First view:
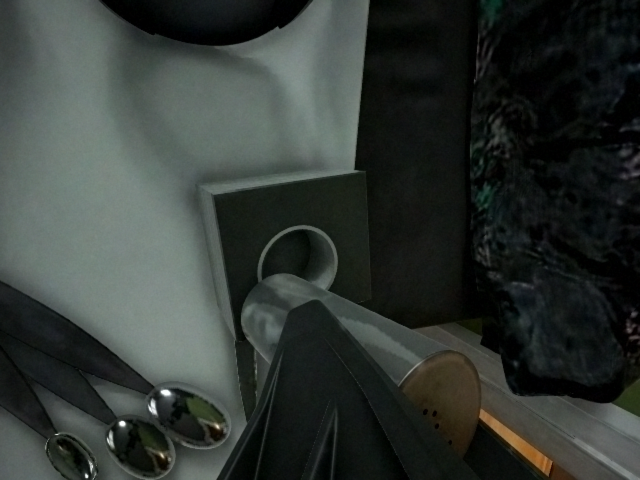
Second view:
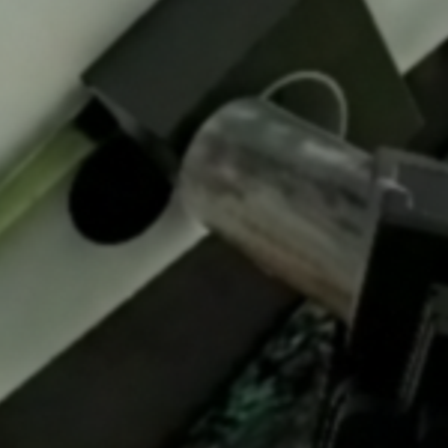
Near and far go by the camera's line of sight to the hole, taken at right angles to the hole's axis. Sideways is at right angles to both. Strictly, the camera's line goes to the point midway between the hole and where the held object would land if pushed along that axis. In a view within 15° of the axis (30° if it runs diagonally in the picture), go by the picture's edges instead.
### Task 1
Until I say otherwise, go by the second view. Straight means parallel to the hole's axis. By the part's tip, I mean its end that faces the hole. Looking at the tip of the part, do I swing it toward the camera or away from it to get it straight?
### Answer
Away
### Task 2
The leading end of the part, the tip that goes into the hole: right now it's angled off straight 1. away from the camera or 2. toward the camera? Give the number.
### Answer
2
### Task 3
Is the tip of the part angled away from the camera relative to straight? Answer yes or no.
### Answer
no
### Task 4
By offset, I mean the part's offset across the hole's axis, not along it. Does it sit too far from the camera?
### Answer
No.
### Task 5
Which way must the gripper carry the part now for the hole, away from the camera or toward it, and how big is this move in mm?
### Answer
Away from the camera, 15.2 mm.
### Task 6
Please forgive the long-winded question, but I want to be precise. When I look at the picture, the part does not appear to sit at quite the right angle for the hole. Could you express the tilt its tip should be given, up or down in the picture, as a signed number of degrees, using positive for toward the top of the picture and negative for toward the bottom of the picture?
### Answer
+3°
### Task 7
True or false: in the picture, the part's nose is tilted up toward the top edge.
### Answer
False
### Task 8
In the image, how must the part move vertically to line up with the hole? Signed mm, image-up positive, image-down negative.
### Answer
+11.9 mm
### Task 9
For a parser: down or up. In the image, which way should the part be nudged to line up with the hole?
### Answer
up
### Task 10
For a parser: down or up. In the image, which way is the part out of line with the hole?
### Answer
down
